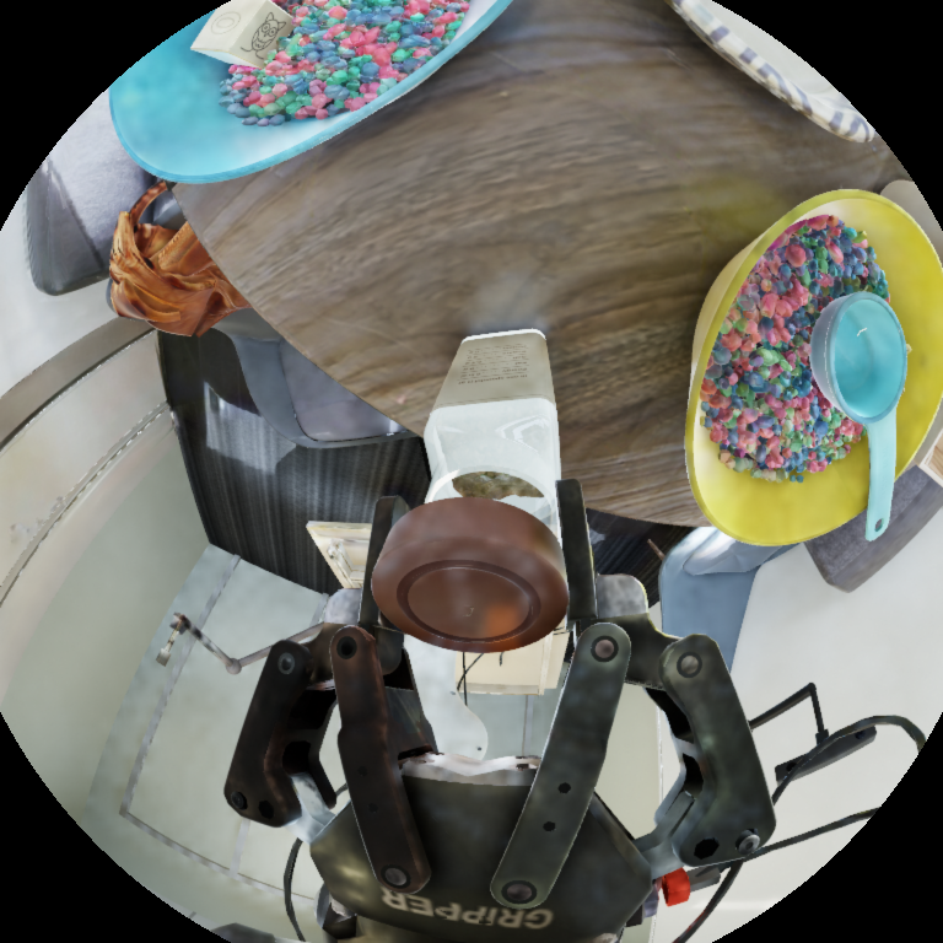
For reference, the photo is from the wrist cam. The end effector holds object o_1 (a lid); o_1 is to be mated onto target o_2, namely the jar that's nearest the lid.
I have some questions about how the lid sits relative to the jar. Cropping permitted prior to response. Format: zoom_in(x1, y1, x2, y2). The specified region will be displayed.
zoom_in(310, 420, 600, 710)
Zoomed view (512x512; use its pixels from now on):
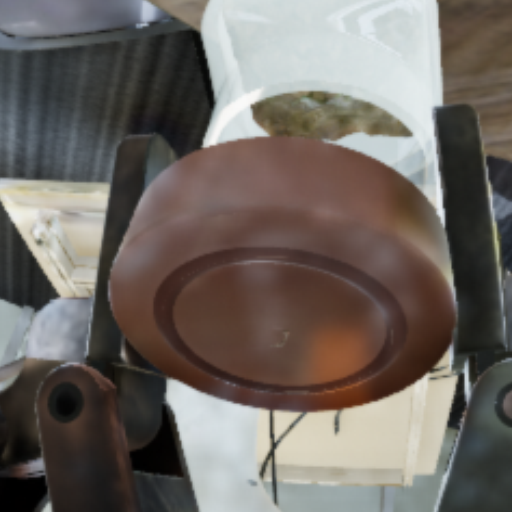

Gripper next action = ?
Swing the lid's tail end 7 degrees away from the camera, pivoting on its leading end. Move the lid 2.9 mm right and 2.0 mm away from the camera. Then push it straight on.
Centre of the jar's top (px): (319, 174)
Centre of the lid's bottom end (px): (287, 260)
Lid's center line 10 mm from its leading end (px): (280, 318)
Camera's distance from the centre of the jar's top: 10.3 cm
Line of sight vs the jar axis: 48 degrees
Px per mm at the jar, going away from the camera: 4.2
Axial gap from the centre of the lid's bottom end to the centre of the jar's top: 18.9 mm
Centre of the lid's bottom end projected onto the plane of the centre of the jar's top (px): (302, 163)
